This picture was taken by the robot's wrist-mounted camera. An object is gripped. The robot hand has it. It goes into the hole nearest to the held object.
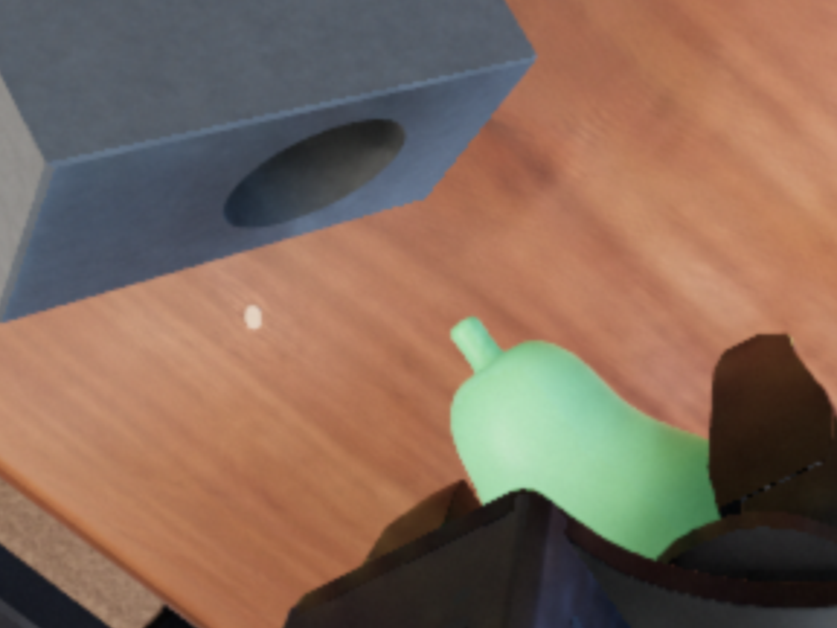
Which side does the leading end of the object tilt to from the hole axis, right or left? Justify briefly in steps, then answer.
Leading end at (461, 322)
30 mm back along its center line: (590, 504)
If it were straight, that would be at (569, 518)
The difference has a component of 25.3 px right
At about 7.59 px/mm, that's 25.3 / 7.59 = 3.3 mm
Its rear end leans asin(3.3 / 30) = 6° that way, so its leading end points left
Answer: left

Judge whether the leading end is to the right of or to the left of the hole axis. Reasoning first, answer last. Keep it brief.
Leading end at (461, 322), hole at (316, 175)
Gap along the axis ≈ 28.4 mm
Pushed straight in, it lands at (363, 146)
Its miss has a component of 54.6 px right
Scale that way ≈ 7.32 px/mm
Offset = 54.6 / 7.32 = 7.5 mm
Answer: right
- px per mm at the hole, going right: 7.3
